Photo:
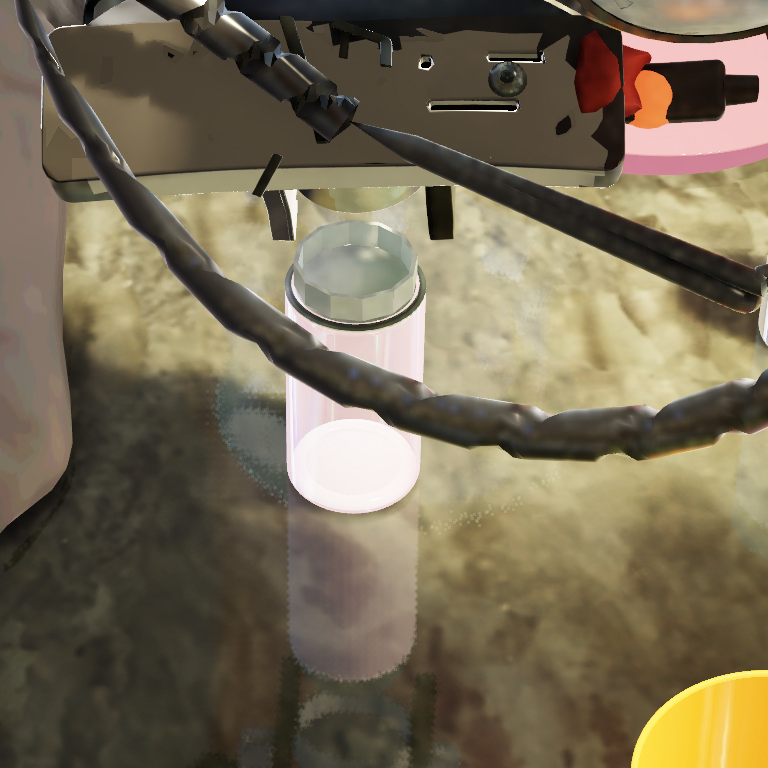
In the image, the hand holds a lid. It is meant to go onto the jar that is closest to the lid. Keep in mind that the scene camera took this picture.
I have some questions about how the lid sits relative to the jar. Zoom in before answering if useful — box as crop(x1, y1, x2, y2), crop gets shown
crop(170, 20, 480, 330)
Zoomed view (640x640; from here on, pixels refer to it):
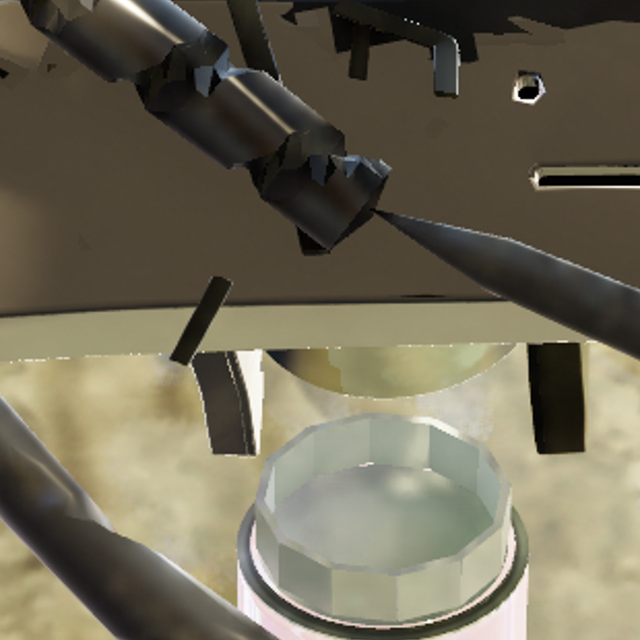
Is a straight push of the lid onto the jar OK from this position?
Not yet. Tilt the lid's rear end 5° right and 10° away from the camera, pivoting on its leading end. Move the lid 1.3 mm left and 2.0 mm towards the camera. Then push it straight on.
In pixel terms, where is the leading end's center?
[394, 284]
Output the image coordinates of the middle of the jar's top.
[382, 492]
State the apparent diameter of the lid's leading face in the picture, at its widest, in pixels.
304 px
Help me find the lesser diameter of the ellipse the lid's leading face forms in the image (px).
224 px
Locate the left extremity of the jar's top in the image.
[254, 491]
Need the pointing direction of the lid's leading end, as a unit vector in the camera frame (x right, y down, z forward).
[0.07, 0.61, 0.79]
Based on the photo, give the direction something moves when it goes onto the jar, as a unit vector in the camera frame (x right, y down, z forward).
[-0.01, 0.74, 0.67]
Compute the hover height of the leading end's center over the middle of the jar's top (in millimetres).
36.6 mm
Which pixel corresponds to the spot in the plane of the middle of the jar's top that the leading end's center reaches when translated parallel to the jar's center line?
[392, 483]
